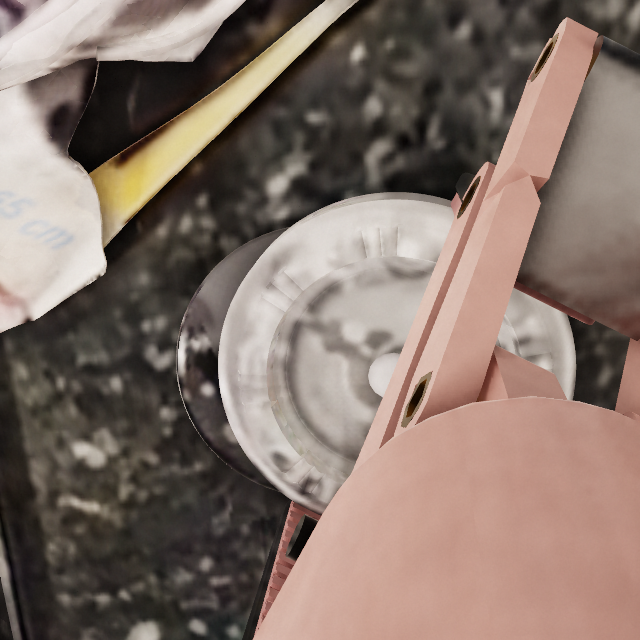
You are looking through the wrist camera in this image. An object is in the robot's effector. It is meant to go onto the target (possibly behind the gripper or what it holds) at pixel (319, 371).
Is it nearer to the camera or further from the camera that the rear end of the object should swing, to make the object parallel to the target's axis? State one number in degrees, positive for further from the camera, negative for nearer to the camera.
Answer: -1

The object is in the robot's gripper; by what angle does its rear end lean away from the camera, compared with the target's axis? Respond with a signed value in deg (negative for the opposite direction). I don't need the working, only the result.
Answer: 1

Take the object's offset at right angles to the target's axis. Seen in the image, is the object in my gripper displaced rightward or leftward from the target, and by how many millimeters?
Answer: Rightward, 17.7 mm

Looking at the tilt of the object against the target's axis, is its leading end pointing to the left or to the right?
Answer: right

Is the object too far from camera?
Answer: No

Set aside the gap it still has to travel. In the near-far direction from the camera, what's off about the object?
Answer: It's too near the camera.
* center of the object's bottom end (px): x=393, y=359
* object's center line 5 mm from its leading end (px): x=393, y=366
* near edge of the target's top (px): x=309, y=228
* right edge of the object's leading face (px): x=564, y=354
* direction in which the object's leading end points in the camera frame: [0.09, -0.30, 0.95]
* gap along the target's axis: 4.6 mm
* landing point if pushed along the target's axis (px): x=392, y=353
